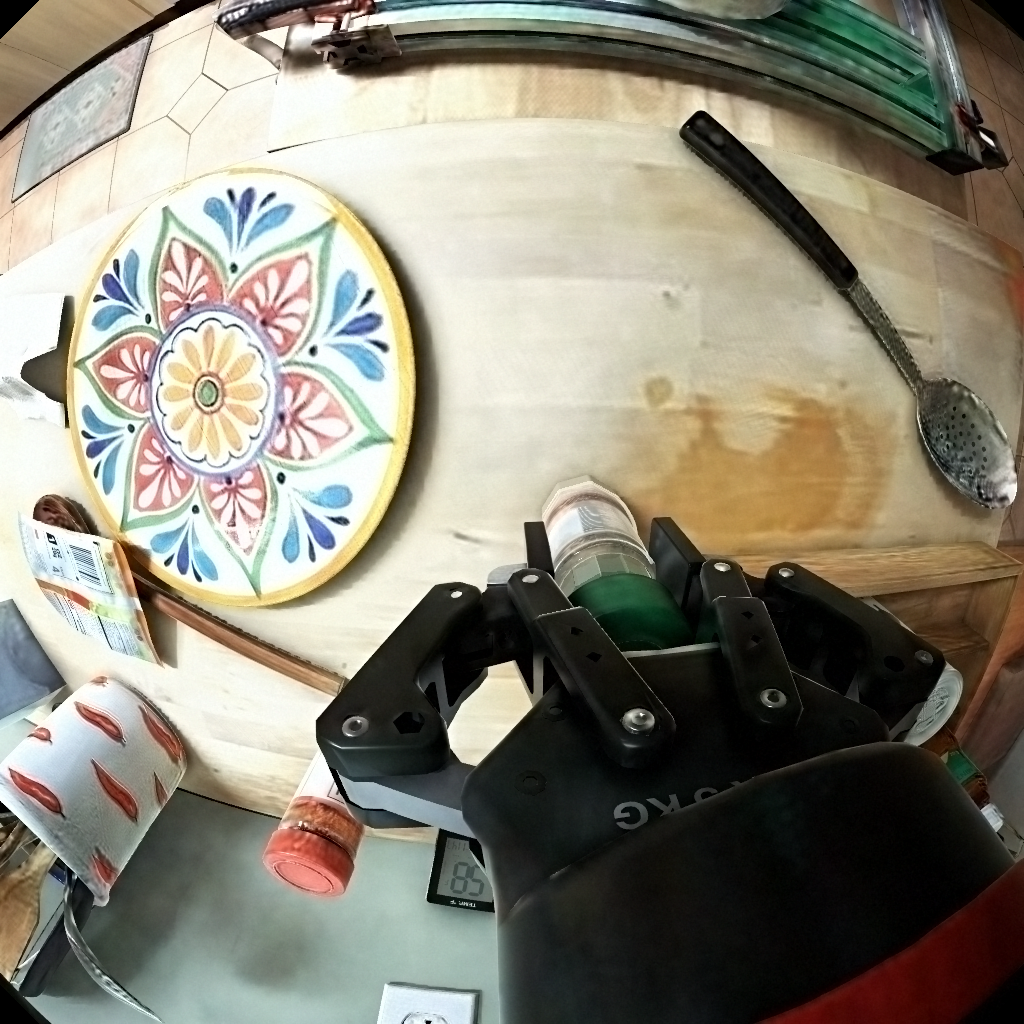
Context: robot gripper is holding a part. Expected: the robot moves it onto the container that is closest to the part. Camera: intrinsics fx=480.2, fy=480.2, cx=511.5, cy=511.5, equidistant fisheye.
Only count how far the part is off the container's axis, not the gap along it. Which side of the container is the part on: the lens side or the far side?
the lens side
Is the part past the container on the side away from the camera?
No
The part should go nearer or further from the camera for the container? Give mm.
Further, 2 mm.
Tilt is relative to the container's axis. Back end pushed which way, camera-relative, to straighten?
Toward the camera.
